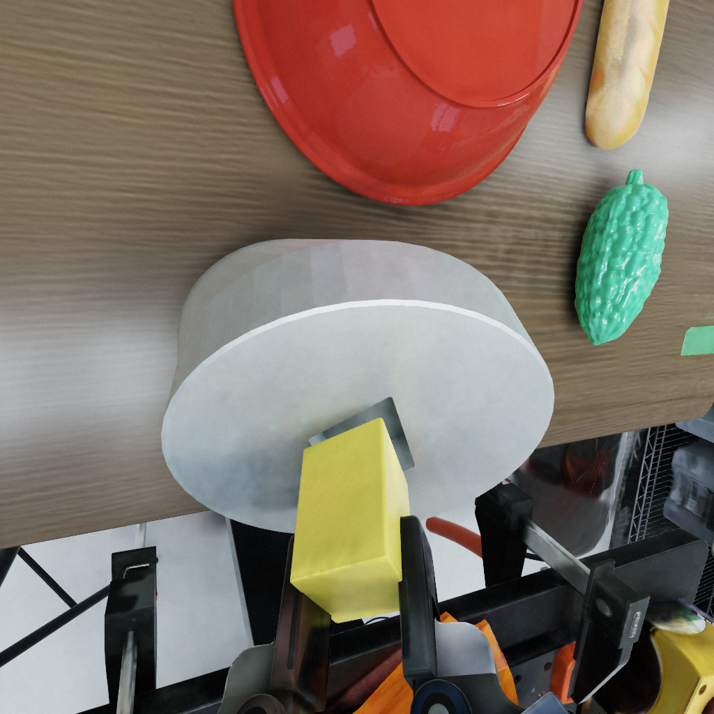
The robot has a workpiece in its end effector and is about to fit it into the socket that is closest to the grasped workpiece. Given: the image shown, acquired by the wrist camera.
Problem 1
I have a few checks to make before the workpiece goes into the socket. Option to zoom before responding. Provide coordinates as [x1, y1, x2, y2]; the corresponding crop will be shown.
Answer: [230, 340, 510, 620]
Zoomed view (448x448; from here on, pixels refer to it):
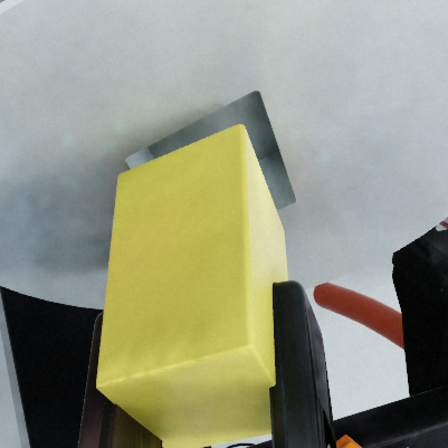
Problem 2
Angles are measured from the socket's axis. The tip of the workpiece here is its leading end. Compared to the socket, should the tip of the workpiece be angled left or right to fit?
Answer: Left.
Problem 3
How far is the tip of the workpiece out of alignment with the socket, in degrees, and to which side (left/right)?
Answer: 6 degrees, right
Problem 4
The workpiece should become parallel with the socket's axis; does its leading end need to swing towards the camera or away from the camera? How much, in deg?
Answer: 0°
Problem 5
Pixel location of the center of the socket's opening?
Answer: x=215, y=181
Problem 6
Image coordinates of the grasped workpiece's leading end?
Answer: x=205, y=203
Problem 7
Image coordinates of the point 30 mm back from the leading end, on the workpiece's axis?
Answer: x=206, y=359
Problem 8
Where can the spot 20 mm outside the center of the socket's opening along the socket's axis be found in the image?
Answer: x=230, y=273
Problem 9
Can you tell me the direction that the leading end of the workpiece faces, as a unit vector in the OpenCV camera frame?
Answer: [-0.01, -0.71, 0.71]
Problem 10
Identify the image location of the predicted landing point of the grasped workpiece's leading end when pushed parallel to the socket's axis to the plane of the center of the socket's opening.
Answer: x=202, y=183
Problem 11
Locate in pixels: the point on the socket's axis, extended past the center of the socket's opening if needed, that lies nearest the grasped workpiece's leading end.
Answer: x=218, y=200
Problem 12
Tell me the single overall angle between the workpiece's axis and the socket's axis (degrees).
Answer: 6°
